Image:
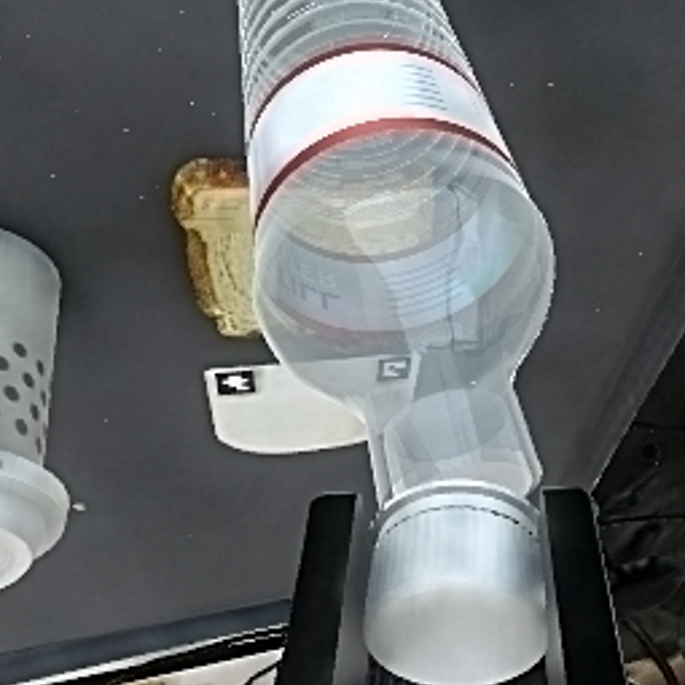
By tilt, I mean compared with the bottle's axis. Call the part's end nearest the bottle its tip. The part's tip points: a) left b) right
b
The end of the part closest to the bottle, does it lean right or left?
It leans right.
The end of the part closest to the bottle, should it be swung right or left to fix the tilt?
It should be swung left.
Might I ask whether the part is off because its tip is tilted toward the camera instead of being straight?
No
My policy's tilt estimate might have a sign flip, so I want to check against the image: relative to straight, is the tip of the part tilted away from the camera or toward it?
The tip is tilted away from the camera.
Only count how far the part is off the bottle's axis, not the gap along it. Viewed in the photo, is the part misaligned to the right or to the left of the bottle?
Left
